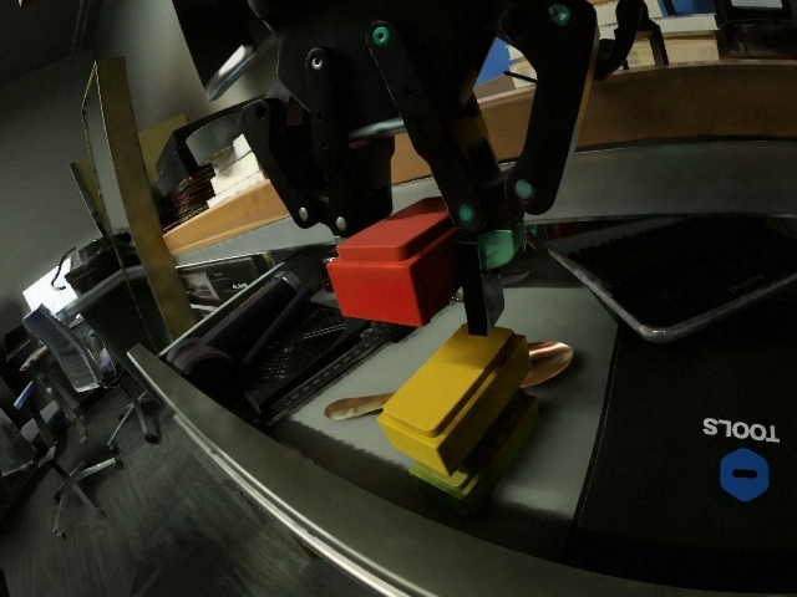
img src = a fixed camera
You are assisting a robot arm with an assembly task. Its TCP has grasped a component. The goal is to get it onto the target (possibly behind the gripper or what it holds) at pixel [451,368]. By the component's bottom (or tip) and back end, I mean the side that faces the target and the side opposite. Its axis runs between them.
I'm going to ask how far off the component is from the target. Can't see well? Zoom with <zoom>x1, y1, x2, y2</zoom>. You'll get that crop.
<zoom>270, 170, 580, 480</zoom>
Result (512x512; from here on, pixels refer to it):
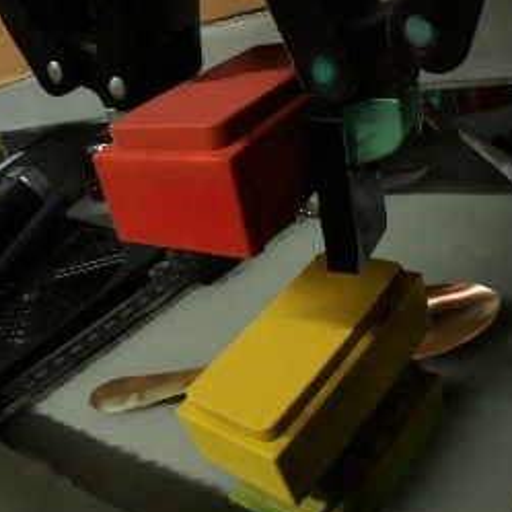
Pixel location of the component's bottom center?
(263, 177)
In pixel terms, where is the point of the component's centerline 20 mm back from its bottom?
(245, 91)
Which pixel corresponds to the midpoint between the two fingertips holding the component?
(280, 248)
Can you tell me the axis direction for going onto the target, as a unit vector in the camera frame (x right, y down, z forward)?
[0.34, 0.83, 0.43]
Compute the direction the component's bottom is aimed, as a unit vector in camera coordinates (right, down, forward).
[0.22, 0.88, 0.42]
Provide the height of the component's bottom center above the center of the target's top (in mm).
35.2 mm
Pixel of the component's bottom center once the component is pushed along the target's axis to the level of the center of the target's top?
(305, 298)
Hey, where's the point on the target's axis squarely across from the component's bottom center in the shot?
(253, 201)
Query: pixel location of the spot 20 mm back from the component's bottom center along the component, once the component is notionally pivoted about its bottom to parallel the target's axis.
(233, 95)
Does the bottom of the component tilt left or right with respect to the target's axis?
left
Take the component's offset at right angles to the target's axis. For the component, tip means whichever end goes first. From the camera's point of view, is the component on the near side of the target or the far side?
The far side.
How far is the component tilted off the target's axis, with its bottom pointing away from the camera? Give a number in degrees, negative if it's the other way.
-1
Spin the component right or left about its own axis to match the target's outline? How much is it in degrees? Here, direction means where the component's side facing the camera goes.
left, 11°
